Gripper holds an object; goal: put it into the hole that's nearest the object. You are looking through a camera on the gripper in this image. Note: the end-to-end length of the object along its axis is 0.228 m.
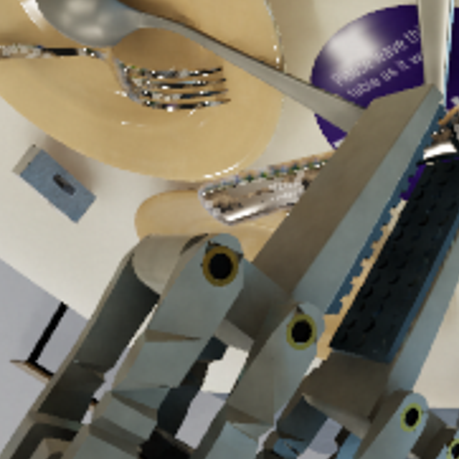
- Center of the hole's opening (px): [64, 184]
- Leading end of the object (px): [208, 208]
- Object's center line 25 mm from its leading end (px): [247, 196]
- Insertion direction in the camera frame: [-0.56, -0.12, 0.82]
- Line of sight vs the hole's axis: 14°
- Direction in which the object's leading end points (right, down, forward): [-0.61, 0.16, 0.77]
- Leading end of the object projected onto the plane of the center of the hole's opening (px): [62, 168]
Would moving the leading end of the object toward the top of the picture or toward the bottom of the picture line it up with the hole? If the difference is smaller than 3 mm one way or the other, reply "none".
Down
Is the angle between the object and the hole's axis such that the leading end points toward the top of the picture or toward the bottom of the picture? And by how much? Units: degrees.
16° down
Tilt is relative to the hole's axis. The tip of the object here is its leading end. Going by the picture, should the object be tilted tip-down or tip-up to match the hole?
tip-up
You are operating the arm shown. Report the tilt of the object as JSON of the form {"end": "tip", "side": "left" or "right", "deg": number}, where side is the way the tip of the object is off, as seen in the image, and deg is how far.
{"end": "tip", "side": "left", "deg": 6}
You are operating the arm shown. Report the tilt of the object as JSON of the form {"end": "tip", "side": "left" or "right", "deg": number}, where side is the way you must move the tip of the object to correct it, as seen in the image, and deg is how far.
{"end": "tip", "side": "right", "deg": 6}
